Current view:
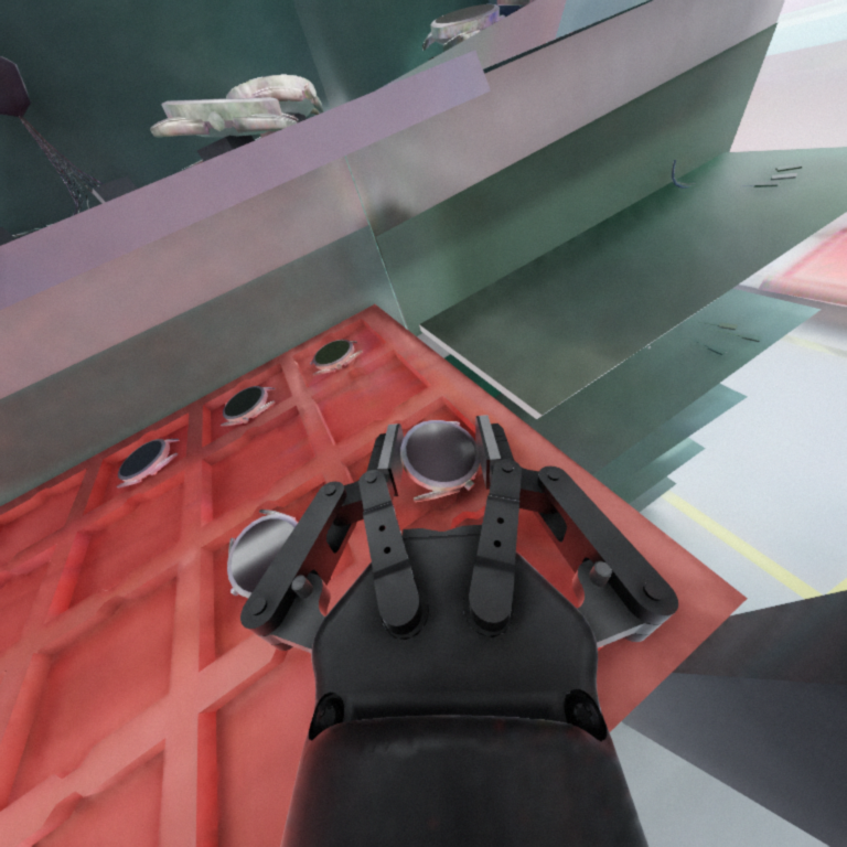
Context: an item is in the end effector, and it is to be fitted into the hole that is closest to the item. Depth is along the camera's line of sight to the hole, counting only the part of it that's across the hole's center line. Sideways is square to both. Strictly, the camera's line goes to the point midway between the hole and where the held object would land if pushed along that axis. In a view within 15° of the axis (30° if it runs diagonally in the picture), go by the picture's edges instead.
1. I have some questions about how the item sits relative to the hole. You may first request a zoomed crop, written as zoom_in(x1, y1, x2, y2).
zoom_in(280, 230, 720, 670)
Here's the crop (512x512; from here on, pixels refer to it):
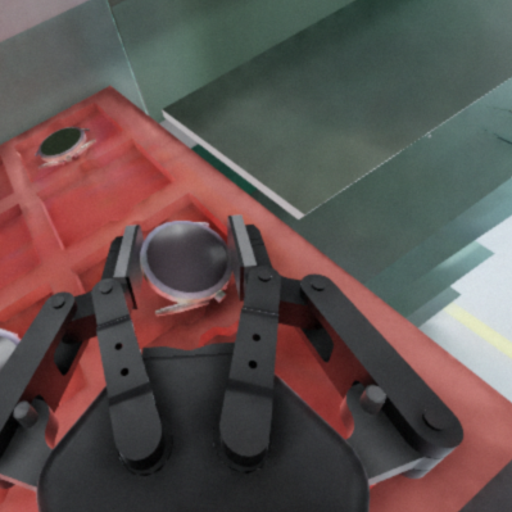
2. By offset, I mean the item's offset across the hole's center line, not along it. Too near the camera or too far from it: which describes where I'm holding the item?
Too near the camera.
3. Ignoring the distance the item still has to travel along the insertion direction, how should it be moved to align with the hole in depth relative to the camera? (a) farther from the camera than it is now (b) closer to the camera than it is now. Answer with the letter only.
a
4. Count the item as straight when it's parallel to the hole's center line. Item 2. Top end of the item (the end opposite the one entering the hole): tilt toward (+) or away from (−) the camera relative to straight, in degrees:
9°
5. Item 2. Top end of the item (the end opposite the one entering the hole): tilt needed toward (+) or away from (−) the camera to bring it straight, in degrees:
-9°
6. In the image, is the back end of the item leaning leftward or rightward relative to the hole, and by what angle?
Rightward, 19°
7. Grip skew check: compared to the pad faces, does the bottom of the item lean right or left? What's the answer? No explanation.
Left
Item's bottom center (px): (184, 266)
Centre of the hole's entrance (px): (158, 265)
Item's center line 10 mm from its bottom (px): (187, 256)
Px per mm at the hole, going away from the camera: 1.4
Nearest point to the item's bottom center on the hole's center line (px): (152, 253)
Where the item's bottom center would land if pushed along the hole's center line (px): (188, 278)
